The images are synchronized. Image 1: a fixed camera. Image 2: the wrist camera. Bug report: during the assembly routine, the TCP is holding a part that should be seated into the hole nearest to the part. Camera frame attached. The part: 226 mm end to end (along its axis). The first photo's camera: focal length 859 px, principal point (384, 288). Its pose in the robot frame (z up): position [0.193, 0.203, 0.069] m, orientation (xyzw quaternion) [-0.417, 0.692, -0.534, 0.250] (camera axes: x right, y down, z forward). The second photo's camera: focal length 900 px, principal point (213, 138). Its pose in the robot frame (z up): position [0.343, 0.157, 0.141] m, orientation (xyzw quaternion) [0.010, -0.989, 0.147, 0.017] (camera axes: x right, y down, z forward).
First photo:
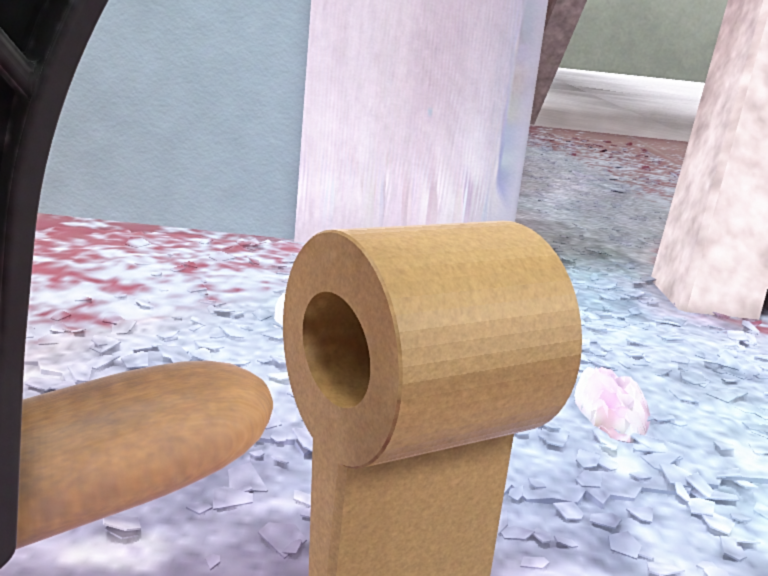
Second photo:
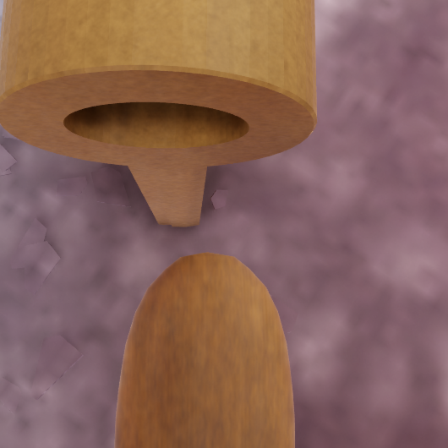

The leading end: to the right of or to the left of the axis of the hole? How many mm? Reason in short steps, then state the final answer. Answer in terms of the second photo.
Leading end at (208, 252), hole at (156, 126)
Gap along the axis ≈ 20.5 mm
Pushed straight in, it lands at (210, 134)
Its miss has a component of 53.4 px right
Scale that way ≈ 5.84 px/mm
Offset = 53.4 / 5.84 = 9.1 mm
Final answer: Right, 9.1 mm
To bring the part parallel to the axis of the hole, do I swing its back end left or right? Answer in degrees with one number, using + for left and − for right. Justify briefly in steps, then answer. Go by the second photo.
Leading end at (208, 252)
20 mm back along its center line: (206, 375)
If it were straight, that would be at (206, 376)
The difference has a component of 1.1 px right
At about 6.17 px/mm, that's 1.1 / 6.17 = 0.2 mm
Its back end leans asin(0.2 / 20) = 1° that way, so its leading end points left
Final answer: 1
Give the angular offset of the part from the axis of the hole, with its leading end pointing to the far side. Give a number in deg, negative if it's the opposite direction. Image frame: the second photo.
-9
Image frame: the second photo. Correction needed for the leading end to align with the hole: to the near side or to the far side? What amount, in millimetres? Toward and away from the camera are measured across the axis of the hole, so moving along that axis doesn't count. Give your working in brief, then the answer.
The second photo: leading end at (208, 252), hole at (156, 126)
The first photo: leading end at (267, 393), hole at (334, 349)
Let g be the gap along the axis, d the offset away from the second photo's camera, and s the offset to the right in the second photo
s ≈ 9.1 mm
In the second photo it looks 20.5 mm out along the axis: 0.95 g + 0.3 d - 0.01 s = 20.5
In the first photo it looks 7.2 mm across the axis (down is positive): 0.9 d + 0.43 s = 7.2
Solving: g = 20.5 mm, d = 3.7 mm
Final answer: Near side, 3.7 mm
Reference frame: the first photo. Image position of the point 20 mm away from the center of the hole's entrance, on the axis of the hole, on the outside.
(252, 360)
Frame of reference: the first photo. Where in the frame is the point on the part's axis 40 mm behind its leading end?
(68, 456)
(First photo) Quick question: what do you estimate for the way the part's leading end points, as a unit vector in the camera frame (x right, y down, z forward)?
[0.84, -0.23, 0.48]
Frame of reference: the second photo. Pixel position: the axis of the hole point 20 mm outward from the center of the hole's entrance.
(152, 244)
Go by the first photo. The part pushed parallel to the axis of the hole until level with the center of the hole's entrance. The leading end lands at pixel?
(352, 379)
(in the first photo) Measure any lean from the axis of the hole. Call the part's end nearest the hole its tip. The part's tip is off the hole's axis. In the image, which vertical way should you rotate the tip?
Down
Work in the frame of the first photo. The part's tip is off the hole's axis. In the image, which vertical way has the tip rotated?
Up
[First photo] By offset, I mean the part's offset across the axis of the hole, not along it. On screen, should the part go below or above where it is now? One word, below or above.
above
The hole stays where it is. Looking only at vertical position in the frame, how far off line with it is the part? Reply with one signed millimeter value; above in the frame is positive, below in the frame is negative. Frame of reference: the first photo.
-7.3 mm
